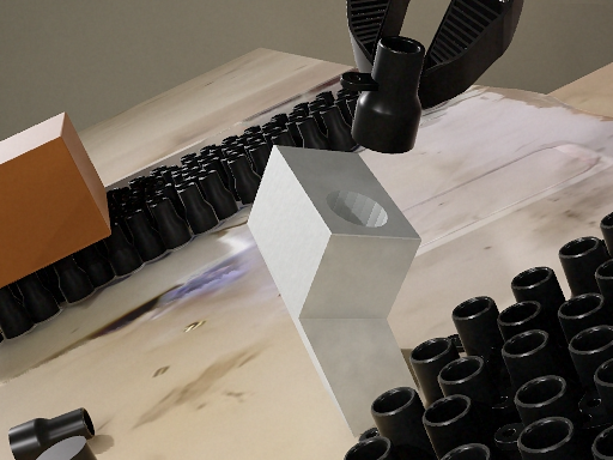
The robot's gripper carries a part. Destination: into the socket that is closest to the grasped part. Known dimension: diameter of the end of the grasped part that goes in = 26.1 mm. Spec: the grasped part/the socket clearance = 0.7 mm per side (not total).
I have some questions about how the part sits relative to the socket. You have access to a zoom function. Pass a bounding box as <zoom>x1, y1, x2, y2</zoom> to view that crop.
<zoom>250, 0, 560, 310</zoom>
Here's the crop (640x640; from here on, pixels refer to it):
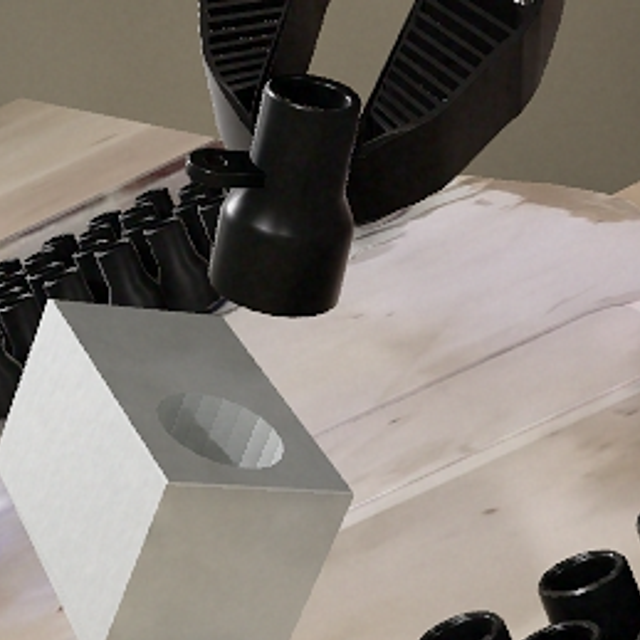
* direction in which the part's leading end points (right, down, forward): [-0.14, 0.84, 0.53]
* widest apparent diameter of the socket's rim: 133 px
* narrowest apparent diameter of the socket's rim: 61 px
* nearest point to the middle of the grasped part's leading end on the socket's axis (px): [277, 287]
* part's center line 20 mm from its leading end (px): [293, 194]

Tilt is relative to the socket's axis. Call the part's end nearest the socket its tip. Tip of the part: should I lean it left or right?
Left.

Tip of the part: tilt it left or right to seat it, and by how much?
Left by 9°
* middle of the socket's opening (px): [220, 429]
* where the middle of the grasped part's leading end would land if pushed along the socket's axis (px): [217, 427]

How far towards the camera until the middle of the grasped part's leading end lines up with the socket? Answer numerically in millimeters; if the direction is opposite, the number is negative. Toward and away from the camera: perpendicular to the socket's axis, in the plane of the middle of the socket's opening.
0
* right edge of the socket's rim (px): [283, 454]

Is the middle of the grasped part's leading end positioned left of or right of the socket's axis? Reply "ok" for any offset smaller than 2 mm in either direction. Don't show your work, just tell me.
ok

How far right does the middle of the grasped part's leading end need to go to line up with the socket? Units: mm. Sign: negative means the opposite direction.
1
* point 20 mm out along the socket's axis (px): [253, 347]
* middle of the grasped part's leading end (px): [274, 285]
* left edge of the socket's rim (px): [158, 404]

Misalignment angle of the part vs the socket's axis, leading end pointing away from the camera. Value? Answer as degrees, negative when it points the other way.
3

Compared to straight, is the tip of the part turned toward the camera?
No
